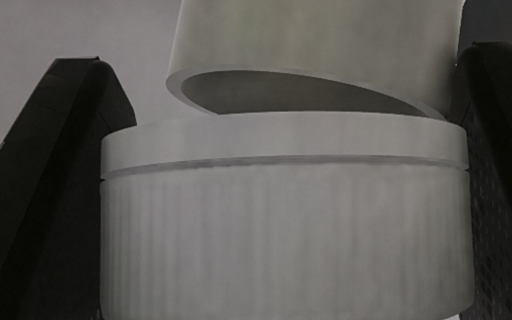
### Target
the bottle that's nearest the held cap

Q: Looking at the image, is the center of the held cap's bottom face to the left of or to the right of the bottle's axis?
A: Left
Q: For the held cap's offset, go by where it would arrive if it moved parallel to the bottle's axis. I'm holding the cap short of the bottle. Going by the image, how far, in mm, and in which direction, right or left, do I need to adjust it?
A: 1.6 mm, right
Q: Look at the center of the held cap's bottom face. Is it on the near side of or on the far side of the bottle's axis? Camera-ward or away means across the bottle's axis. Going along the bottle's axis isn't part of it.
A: Near side
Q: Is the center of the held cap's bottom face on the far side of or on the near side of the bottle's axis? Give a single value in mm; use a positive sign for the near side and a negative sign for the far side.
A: 3.9
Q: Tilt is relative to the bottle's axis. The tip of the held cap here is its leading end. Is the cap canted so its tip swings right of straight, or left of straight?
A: Left
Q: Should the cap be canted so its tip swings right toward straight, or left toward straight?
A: Right
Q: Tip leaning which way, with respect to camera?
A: Toward the camera.
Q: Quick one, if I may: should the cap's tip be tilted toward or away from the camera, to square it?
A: Away
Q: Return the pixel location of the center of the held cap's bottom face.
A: (286,145)
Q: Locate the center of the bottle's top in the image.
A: (305,112)
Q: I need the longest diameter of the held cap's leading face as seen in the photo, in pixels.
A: 364 px
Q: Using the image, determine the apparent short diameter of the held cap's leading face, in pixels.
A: 52 px
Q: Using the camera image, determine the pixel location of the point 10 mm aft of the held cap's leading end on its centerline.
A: (288,236)
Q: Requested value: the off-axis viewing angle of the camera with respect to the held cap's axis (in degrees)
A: 82.1°
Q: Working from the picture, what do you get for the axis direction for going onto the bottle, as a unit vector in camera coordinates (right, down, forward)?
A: [0.15, -0.96, 0.22]
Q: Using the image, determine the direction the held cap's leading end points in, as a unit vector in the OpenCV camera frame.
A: [-0.03, -0.98, 0.18]
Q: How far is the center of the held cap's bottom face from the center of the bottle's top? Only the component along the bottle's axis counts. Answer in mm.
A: 5.0 mm
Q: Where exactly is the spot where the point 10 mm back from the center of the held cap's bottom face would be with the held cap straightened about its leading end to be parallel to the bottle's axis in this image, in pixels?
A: (271,235)
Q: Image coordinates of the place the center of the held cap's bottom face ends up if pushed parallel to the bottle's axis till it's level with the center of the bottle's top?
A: (293,102)
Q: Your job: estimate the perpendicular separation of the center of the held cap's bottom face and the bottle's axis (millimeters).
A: 4.2 mm
